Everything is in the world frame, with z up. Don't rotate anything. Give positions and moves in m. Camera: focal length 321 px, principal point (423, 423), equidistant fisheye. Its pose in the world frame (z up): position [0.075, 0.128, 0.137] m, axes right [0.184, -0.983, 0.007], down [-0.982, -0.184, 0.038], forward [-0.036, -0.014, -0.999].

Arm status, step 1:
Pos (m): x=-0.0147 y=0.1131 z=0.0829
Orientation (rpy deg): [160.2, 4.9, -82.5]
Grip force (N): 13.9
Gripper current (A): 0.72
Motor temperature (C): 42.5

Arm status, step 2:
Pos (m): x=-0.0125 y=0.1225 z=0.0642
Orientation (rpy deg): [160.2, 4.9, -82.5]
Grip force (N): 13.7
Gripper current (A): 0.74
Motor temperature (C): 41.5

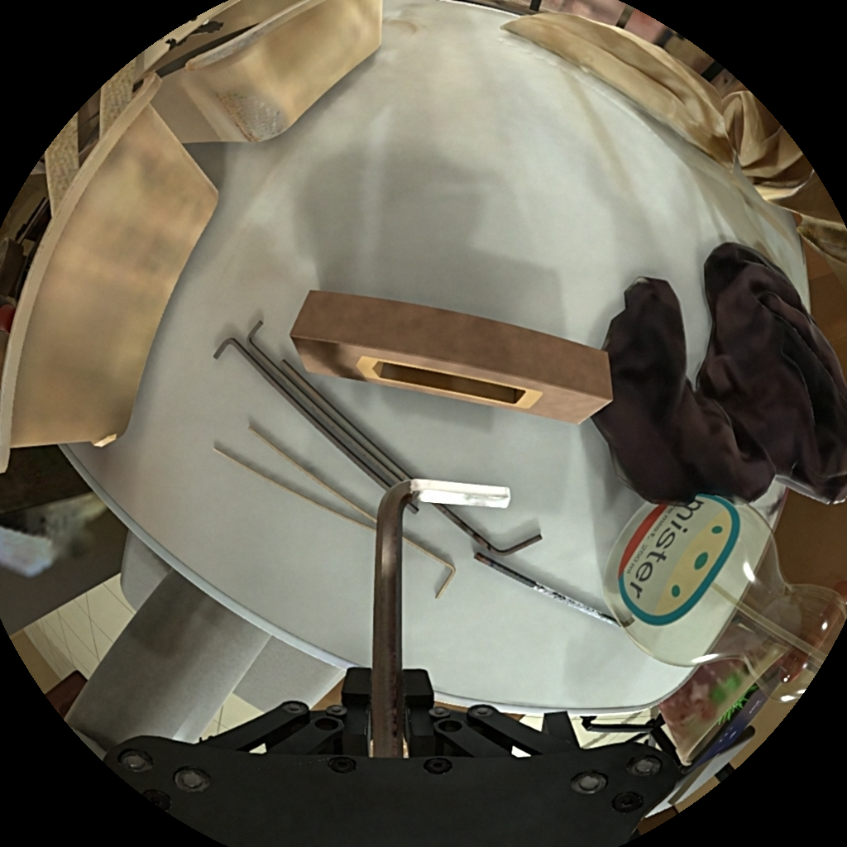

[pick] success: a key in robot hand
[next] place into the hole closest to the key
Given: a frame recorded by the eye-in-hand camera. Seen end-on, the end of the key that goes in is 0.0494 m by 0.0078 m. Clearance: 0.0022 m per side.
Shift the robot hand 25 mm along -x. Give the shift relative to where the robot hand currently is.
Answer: x=-0.0250 y=0.0000 z=0.0000

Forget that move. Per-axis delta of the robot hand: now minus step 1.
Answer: x=0.0022 y=0.0094 z=-0.0187

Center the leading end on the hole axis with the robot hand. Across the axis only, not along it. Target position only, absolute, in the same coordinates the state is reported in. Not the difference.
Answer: x=-0.0039 y=0.1292 z=0.0852
